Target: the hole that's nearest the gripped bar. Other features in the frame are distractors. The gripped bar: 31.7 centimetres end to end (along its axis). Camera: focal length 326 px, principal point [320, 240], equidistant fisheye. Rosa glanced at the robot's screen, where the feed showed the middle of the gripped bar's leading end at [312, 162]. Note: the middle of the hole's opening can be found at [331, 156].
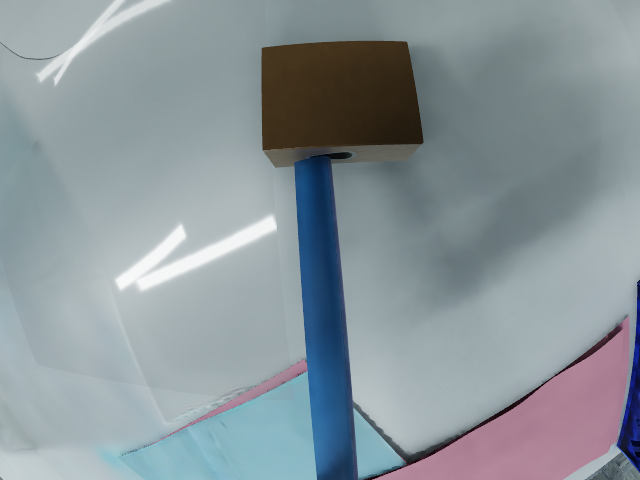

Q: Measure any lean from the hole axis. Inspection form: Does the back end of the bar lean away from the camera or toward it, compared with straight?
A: The back end leans 15.4° toward the camera.
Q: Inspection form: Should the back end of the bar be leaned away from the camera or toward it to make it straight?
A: The back end should be leaned 15.4° away from the camera.
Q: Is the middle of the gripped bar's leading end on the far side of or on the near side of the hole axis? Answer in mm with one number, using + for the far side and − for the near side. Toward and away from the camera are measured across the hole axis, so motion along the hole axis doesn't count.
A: -1.0
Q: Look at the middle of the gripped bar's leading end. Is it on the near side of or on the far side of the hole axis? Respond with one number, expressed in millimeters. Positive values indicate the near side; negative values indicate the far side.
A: 1.0
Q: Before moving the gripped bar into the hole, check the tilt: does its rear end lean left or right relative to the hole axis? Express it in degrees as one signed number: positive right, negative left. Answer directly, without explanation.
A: 1.4
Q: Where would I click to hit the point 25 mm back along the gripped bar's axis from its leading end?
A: [318, 228]
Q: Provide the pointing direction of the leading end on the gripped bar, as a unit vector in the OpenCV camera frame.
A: [-0.08, -0.96, 0.27]
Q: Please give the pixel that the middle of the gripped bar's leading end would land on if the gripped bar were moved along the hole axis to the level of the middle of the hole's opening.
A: [312, 156]
